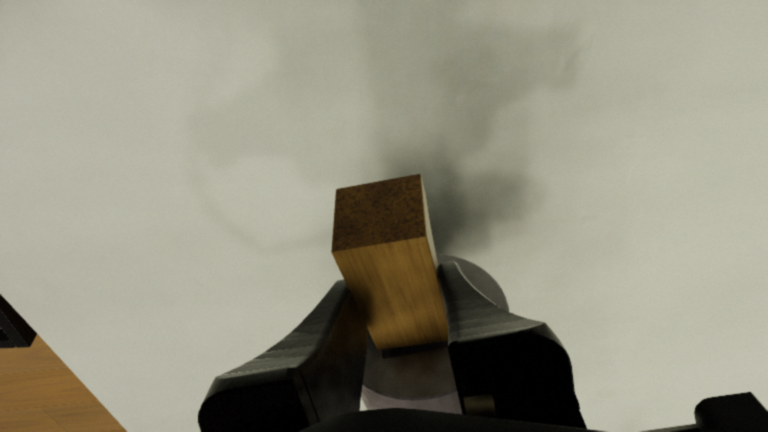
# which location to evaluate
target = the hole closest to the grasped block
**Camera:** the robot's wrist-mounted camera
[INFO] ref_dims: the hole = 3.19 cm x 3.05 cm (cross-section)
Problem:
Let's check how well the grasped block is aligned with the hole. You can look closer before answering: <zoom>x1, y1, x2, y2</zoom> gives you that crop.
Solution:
<zoom>300, 120, 550, 370</zoom>
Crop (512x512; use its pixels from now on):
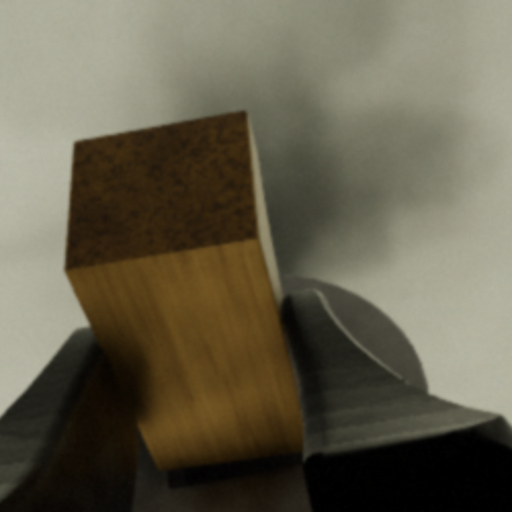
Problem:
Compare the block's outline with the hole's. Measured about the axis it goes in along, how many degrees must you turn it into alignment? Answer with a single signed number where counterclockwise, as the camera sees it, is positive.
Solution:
+4 degrees
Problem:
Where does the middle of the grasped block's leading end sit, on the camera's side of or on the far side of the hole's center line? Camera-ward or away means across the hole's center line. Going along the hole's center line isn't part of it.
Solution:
far side
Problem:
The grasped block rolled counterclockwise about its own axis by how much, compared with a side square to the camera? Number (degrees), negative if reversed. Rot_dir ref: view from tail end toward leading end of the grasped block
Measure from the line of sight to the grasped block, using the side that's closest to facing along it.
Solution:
-13
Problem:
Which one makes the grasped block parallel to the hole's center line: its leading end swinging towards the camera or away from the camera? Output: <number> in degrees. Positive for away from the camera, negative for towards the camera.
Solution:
-4
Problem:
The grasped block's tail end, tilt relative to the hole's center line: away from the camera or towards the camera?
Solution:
towards
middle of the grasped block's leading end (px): [231, 396]
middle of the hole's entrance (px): [246, 405]
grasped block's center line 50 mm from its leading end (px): [171, 222]
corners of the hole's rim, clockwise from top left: [160, 358], [316, 328], [344, 457], [168, 489]
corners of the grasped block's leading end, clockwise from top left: [157, 348], [300, 327], [315, 450], [157, 471]
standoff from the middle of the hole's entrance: 1.3 mm
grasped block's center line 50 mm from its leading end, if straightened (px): [172, 208]
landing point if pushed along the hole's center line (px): [232, 400]
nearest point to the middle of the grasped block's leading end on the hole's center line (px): [244, 400]
